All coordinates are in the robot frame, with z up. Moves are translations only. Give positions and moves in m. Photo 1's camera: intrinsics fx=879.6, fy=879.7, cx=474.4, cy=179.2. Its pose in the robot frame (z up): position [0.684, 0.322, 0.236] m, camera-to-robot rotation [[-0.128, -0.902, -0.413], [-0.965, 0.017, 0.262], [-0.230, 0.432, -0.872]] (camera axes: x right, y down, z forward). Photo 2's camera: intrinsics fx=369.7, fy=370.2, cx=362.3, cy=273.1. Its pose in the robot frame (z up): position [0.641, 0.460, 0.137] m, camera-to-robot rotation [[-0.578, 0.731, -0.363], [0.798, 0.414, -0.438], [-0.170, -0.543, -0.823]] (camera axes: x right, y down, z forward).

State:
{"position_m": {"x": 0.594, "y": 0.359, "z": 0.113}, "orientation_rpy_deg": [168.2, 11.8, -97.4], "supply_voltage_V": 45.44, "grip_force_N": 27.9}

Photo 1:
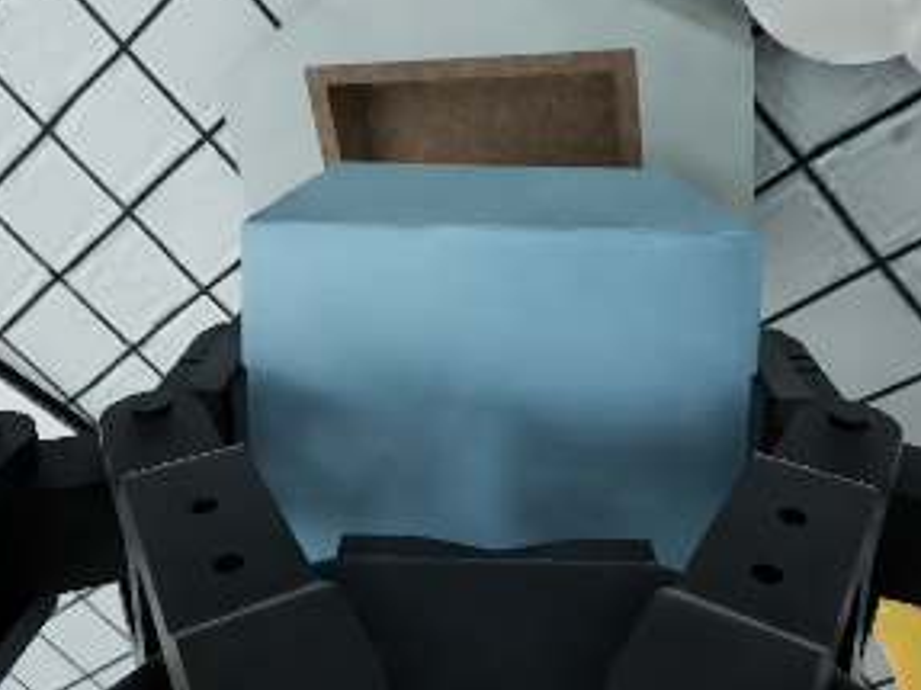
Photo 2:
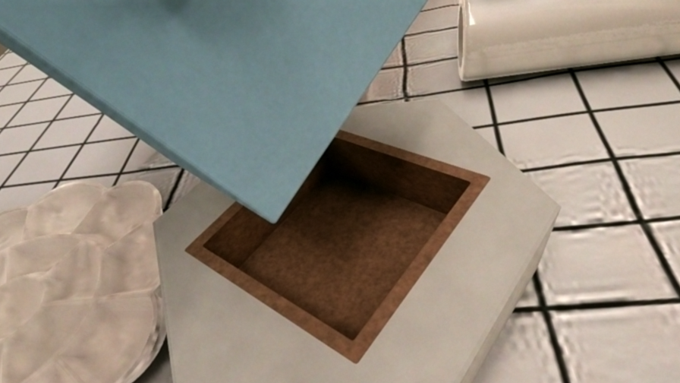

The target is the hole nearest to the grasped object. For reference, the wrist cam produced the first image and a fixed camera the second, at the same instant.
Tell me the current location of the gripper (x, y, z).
{"x": 0.594, "y": 0.359, "z": 0.113}

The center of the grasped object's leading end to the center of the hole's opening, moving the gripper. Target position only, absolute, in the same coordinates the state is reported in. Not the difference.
{"x": 0.600, "y": 0.371, "z": 0.071}
